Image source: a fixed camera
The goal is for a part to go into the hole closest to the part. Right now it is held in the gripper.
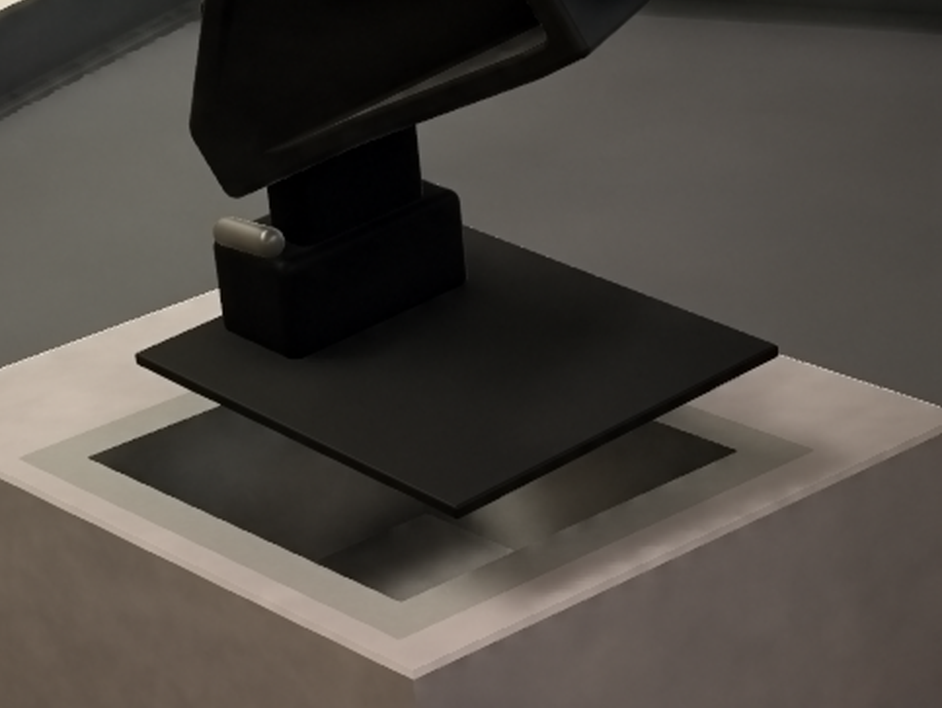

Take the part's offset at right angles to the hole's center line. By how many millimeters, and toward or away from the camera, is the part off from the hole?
2.7 mm toward the camera.

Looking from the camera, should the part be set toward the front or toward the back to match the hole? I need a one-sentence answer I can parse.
It should be set toward the back.

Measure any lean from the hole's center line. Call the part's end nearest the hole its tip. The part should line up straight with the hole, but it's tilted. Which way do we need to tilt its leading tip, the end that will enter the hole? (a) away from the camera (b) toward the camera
b

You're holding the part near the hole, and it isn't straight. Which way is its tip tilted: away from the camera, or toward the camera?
away

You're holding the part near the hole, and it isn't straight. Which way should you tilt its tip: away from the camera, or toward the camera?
toward

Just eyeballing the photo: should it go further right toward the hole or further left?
It should go further left.
